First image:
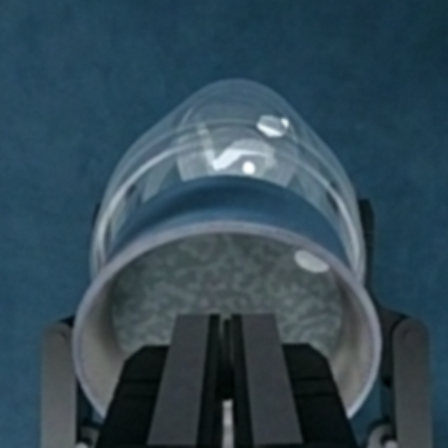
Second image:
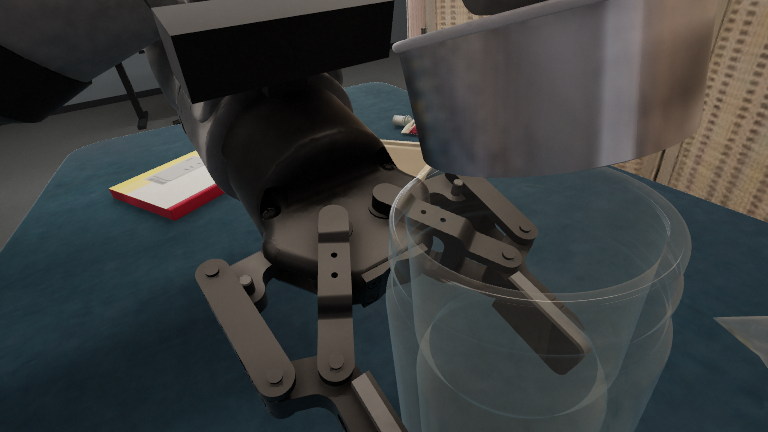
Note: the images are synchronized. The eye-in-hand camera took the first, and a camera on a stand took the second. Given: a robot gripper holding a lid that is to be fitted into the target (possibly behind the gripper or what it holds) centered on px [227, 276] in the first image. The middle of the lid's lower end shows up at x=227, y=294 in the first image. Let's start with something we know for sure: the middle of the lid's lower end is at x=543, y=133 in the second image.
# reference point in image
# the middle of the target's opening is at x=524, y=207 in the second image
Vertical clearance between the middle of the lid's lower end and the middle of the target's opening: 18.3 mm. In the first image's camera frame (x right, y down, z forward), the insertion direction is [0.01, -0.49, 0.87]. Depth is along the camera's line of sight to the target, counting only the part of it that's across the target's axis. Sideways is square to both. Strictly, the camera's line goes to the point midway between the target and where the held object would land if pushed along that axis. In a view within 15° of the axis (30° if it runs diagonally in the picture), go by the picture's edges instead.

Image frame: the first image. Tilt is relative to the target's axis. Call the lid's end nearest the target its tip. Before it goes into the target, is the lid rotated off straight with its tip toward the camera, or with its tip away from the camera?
It's rotated with its tip toward the camera.
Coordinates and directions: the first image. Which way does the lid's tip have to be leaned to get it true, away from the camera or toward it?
Away
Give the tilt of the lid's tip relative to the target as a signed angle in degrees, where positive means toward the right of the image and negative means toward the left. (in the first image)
-2°
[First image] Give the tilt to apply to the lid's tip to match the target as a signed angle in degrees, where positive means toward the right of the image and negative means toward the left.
+2°
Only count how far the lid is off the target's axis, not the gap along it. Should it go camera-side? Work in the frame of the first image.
No.
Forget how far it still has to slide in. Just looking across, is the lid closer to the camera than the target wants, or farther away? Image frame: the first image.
closer
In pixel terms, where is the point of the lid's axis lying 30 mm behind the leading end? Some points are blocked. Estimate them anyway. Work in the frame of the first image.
x=226, y=398
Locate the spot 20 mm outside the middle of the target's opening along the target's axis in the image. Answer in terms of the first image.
x=225, y=311
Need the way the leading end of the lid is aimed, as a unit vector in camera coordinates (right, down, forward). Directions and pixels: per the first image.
[-0.01, -0.65, 0.76]
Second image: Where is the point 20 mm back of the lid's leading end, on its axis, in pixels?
x=535, y=21
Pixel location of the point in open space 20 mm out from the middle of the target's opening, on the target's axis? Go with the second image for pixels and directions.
x=533, y=121
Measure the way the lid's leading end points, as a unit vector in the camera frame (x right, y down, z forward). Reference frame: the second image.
[0.23, 0.90, 0.38]
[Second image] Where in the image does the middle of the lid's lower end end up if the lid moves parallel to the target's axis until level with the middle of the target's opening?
x=533, y=213
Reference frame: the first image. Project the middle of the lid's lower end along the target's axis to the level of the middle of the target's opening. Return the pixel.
x=229, y=264
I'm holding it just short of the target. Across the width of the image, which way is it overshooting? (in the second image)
To the right.
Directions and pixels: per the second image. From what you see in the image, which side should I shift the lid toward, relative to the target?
The left
